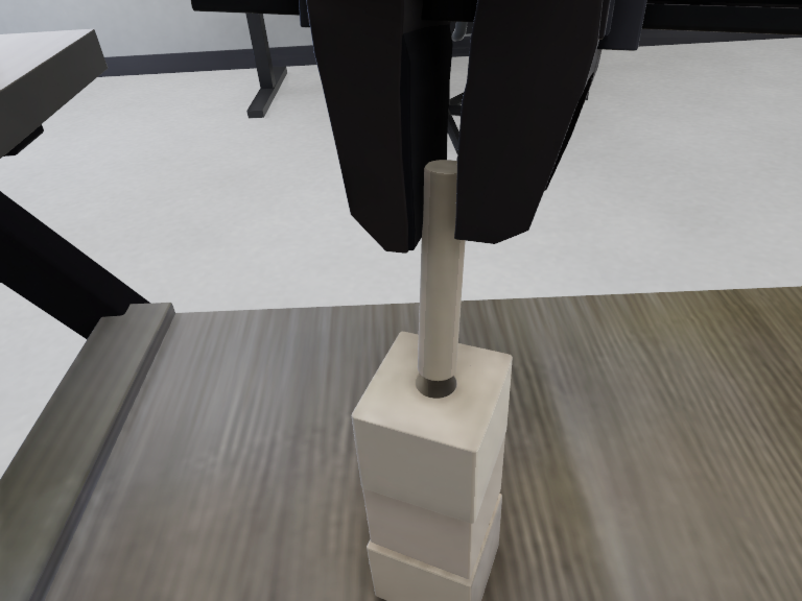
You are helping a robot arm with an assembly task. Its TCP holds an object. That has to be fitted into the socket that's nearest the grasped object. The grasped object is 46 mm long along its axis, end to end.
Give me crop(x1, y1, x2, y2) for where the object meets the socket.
crop(350, 210, 570, 430)
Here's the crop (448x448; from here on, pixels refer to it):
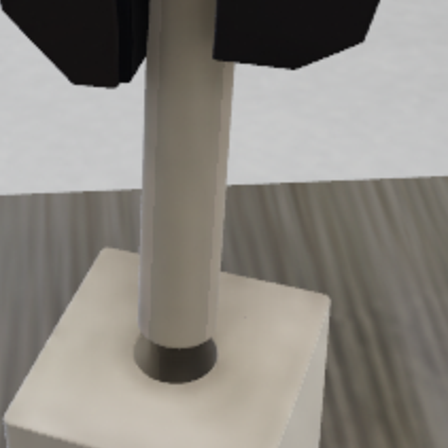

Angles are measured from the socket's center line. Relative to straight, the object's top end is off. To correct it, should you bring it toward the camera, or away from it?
toward

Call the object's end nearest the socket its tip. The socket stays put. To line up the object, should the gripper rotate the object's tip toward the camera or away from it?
Rotate the tip 8° away from the camera.

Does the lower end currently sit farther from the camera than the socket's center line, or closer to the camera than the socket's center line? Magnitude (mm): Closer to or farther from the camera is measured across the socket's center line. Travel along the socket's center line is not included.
0 mm

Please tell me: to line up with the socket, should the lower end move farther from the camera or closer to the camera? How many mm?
0 mm

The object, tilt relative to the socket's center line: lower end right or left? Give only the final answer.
Left

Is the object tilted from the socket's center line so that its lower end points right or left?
Left
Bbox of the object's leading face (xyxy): [137, 303, 216, 350]
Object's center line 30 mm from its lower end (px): [189, 77]
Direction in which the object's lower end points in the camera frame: [-0.01, 0.87, 0.50]
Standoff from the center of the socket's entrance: 4 mm
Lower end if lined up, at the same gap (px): [174, 324]
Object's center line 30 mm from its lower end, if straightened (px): [170, 97]
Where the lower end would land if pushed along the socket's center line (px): [177, 353]
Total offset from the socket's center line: 0 mm
